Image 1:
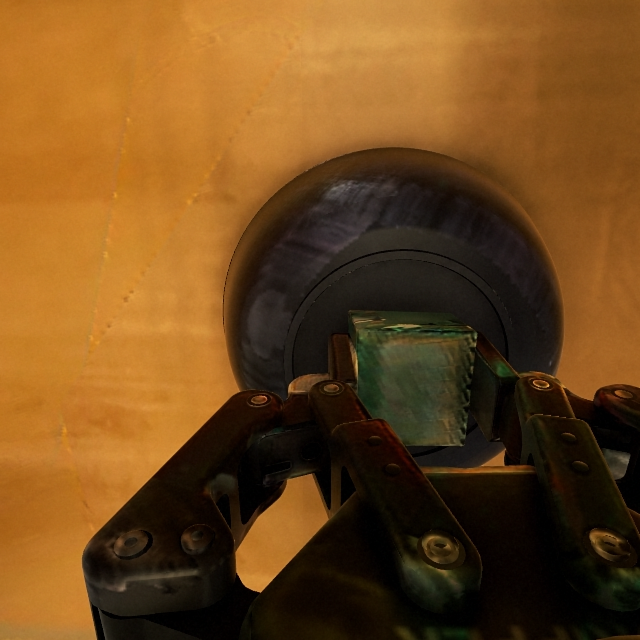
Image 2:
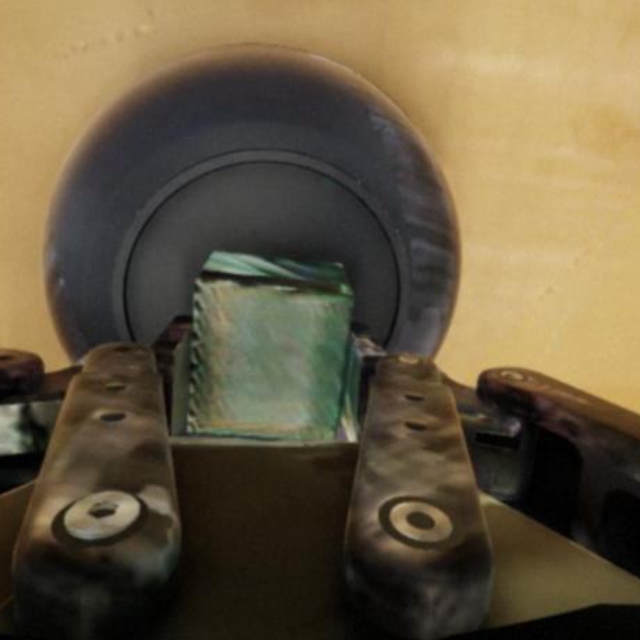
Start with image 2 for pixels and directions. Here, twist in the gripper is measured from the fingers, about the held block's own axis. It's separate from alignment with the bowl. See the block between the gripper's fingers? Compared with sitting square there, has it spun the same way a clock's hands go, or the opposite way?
It has spun the same way as a clock's hands, by 2°.

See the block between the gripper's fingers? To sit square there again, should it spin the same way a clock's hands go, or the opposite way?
It should spin the opposite way to a clock's hands, by 2°.

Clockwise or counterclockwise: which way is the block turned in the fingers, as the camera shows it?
clockwise

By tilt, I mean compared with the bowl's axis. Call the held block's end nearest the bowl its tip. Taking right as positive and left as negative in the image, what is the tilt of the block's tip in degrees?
5°

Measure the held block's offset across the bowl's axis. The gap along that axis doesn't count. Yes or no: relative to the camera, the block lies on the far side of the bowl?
Yes
